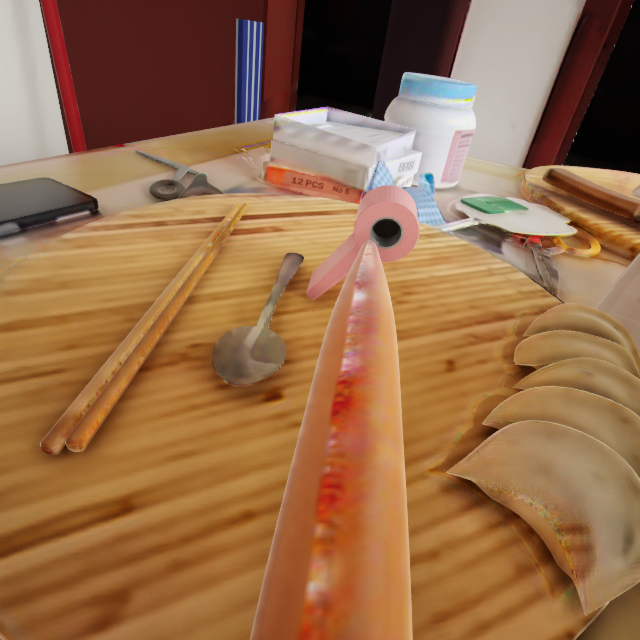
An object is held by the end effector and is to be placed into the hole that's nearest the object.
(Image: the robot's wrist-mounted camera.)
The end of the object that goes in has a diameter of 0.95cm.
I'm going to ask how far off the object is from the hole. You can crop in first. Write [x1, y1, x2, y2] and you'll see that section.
[290, 180, 400, 290]
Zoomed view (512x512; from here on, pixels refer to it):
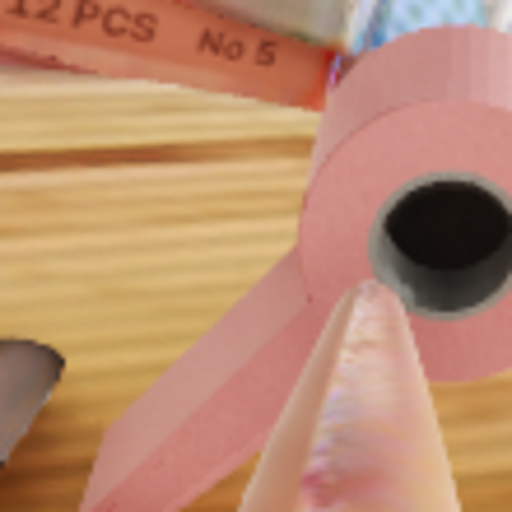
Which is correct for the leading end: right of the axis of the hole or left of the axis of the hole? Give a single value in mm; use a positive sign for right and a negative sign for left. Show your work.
Leading end at (371, 300), hole at (447, 247)
Gap along the axis ≈ 10.2 mm
Pushed straight in, it lands at (375, 264)
Its miss has a component of 70.6 px left
Scale that way ≈ 9.01 px/mm
Offset = 70.6 / 9.01 = 7.8 mm
Answer: -7.8
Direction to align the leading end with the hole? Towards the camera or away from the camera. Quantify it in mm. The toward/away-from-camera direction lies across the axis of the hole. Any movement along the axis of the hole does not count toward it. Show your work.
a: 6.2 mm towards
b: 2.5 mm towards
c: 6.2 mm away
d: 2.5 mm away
Leading end at (371, 300), hole at (447, 247)
Gap along the axis ≈ 10.2 mm
Pushed straight in, it lands at (375, 264)
Its miss has a component of 20.9 px away from the camera
Scale that way ≈ 8.49 px/mm
Offset = 20.9 / 8.49 = 2.5 mm
Answer: b
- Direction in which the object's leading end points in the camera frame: [0.14, -0.54, 0.83]
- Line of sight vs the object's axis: 23°
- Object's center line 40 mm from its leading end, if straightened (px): (352, 473)
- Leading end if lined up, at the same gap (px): (446, 282)
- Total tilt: 0°
